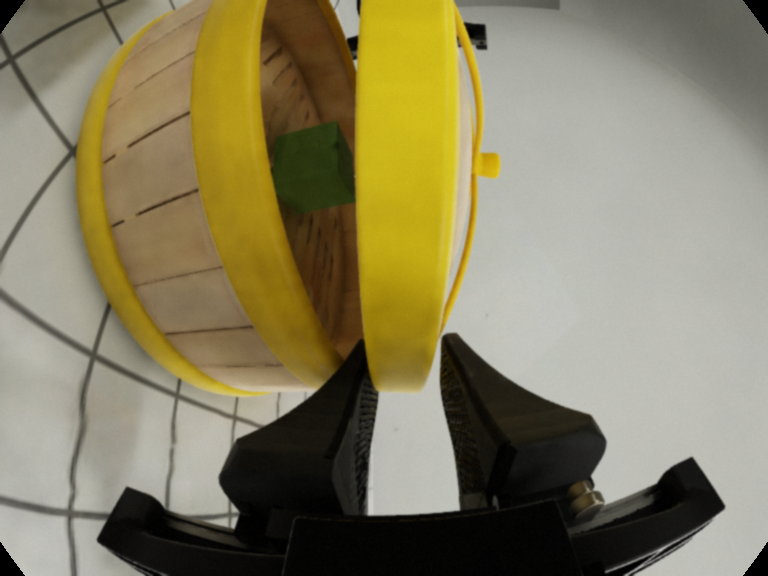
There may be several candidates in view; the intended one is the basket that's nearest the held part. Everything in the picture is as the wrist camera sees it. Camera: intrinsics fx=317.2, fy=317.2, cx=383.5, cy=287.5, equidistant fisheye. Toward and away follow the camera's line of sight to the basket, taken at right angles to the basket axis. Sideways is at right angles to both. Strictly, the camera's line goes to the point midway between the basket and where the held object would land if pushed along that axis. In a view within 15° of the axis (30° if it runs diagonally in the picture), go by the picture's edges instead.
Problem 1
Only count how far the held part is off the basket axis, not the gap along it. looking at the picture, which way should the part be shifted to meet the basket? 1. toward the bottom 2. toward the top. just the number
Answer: 1
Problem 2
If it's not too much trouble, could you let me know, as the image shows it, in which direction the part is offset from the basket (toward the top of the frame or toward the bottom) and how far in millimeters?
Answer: Toward the top of the frame, 0.9 mm
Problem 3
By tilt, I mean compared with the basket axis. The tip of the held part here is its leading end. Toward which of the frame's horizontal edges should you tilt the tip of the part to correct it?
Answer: Toward the bottom edge
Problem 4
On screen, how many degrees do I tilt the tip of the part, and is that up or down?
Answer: 10°, down
